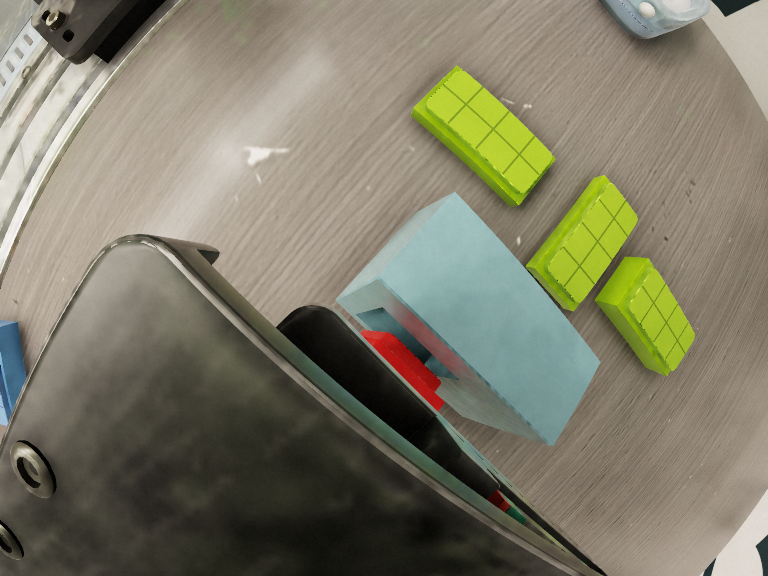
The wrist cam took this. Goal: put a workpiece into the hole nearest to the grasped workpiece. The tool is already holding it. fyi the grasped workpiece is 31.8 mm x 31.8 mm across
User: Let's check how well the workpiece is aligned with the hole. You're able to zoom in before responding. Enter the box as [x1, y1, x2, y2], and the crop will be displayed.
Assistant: [300, 240, 480, 420]
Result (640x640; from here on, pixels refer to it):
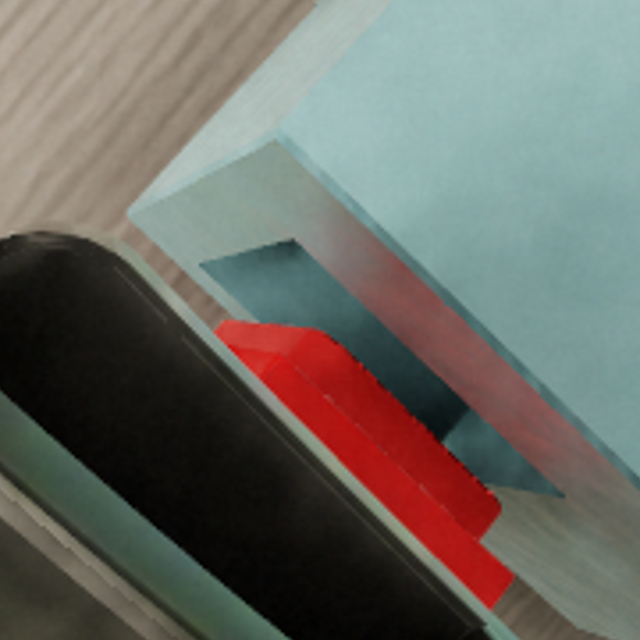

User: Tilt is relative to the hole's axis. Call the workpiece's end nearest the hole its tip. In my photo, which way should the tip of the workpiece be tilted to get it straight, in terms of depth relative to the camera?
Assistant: Toward the camera

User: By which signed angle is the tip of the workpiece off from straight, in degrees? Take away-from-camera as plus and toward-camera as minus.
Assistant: +2°
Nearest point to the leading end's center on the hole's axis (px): (347, 395)
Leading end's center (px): (359, 410)
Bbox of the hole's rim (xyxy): [196, 238, 569, 499]

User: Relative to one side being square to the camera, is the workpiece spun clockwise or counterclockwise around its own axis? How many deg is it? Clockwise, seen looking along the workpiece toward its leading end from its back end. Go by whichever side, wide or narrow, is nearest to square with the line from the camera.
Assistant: 24° clockwise
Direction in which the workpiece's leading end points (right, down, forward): [0.62, -0.71, 0.33]
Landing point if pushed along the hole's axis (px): (377, 388)

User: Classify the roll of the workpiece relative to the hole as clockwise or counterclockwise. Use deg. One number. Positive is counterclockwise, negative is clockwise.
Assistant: -7
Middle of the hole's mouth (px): (366, 372)
